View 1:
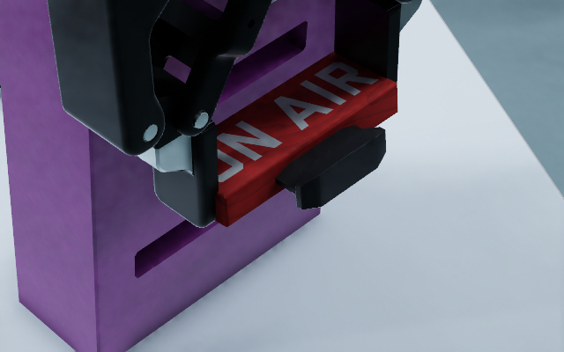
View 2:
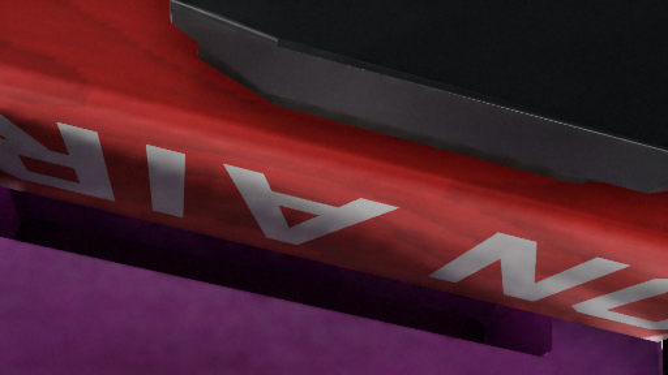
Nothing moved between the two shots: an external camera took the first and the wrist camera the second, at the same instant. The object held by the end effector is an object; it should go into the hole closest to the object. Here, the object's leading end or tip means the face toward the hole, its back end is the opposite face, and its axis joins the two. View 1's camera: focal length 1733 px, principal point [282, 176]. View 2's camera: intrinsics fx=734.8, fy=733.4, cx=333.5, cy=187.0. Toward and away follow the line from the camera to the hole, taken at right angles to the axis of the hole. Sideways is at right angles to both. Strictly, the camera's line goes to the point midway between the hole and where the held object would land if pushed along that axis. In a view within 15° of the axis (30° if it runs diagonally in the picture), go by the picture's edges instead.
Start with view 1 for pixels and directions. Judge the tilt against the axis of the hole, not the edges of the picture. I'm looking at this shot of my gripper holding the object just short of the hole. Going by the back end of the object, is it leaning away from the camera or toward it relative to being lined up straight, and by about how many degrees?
Toward the camera, 8°
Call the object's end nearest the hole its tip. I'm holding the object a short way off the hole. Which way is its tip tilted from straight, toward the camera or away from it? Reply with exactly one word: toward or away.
away
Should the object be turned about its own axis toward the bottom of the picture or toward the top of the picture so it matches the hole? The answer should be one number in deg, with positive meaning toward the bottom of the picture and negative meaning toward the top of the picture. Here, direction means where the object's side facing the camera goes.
0
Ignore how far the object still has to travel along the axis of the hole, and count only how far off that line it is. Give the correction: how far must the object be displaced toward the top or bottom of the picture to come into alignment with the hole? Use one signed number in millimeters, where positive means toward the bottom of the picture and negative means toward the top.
-3 mm
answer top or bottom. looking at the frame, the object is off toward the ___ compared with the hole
bottom
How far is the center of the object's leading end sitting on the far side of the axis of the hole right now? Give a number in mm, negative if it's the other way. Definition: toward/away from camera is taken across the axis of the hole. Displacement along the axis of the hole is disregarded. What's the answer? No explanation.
-5
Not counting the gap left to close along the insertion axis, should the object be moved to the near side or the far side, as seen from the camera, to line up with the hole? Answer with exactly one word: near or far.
far
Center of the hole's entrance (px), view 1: [223, 86]
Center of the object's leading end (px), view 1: [249, 117]
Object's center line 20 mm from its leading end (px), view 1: [296, 143]
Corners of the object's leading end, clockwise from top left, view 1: [157, 158], [333, 48], [334, 79], [161, 191]
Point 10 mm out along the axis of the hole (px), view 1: [245, 102]
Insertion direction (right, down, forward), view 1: [-0.71, -0.52, 0.47]
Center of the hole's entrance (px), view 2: [279, 250]
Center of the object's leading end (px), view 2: [348, 215]
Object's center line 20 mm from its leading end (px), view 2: [402, 148]
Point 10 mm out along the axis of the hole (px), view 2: [293, 216]
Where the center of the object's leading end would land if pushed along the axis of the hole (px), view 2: [316, 272]
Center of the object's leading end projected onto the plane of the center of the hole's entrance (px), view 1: [211, 89]
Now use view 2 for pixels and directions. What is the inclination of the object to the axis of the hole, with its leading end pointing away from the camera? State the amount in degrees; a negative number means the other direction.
9
